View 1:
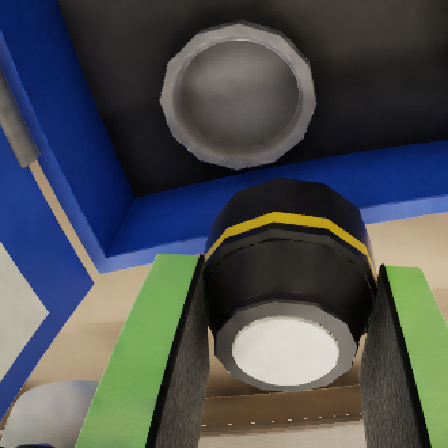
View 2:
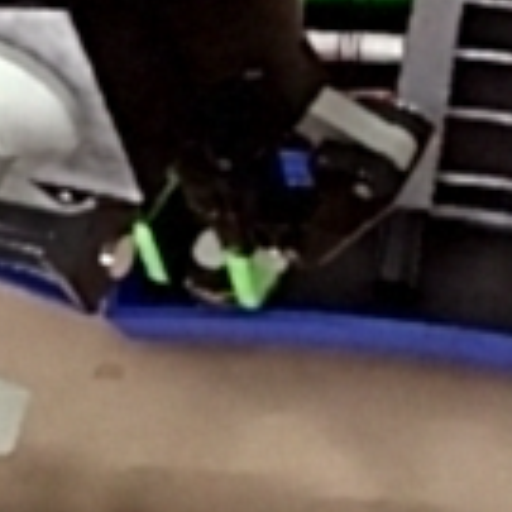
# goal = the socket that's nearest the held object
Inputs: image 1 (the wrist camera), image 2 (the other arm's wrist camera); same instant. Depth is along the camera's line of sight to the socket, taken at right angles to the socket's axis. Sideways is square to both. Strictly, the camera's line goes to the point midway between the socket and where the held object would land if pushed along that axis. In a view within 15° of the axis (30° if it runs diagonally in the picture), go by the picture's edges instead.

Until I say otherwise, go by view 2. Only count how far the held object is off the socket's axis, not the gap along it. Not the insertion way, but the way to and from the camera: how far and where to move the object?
18.4 mm farther from the camera
